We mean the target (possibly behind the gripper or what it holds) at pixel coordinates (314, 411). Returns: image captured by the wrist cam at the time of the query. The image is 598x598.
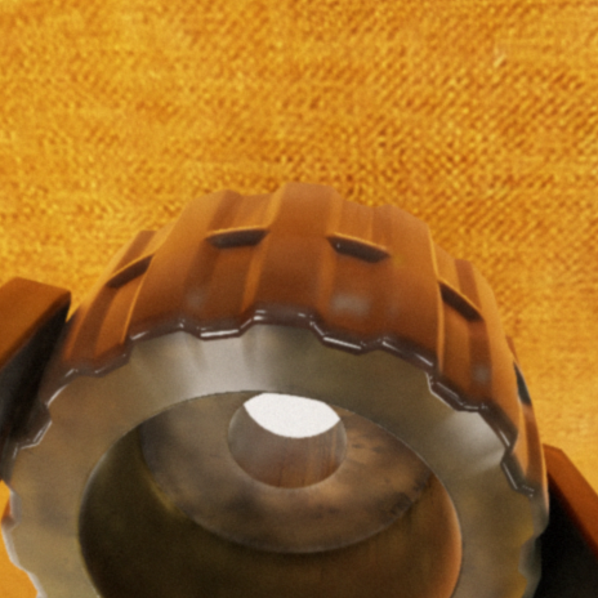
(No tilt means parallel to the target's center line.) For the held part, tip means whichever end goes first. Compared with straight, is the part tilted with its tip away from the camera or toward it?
It's tilted with its tip toward the camera.
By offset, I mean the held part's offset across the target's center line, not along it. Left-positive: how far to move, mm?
-3.1 mm
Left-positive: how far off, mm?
3.1 mm
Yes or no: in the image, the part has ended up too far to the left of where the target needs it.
Yes
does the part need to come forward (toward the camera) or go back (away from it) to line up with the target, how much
back, 6.2 mm
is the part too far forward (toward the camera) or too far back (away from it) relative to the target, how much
too far forward, 6.2 mm
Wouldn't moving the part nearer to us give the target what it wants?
No
